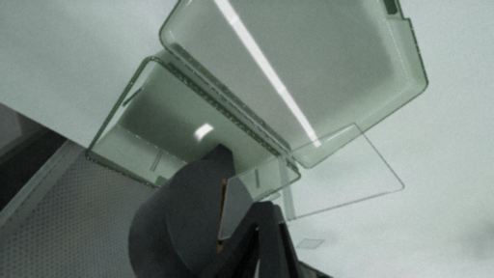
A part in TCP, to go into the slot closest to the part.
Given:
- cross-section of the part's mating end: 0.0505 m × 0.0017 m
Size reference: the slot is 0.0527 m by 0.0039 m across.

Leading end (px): (224, 205)
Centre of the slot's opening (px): (222, 210)
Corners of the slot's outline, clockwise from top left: (222, 182), (225, 184), (222, 245), (218, 244)
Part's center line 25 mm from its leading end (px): (250, 195)
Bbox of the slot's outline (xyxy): [218, 182, 225, 245]
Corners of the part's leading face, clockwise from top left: (227, 179), (229, 180), (219, 240), (217, 239)
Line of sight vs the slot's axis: 47 deg
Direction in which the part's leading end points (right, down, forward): [-0.80, 0.44, 0.40]
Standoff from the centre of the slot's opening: 9.0 mm
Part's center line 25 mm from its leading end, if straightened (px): (247, 191)
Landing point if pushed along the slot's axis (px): (216, 209)
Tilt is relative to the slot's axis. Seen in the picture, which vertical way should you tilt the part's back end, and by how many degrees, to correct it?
Up, 8°
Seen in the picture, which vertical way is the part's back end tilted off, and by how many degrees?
Down, 8°
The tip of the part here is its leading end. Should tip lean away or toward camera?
away
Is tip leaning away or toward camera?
toward
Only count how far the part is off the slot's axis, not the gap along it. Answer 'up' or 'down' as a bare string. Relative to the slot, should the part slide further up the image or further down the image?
down
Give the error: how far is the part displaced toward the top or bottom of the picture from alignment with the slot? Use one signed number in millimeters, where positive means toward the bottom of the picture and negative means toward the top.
-2.4 mm
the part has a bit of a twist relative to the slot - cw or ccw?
cw
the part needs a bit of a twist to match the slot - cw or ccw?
ccw
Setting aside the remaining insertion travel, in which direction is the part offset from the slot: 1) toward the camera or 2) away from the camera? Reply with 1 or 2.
1
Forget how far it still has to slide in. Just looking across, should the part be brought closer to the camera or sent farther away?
farther away
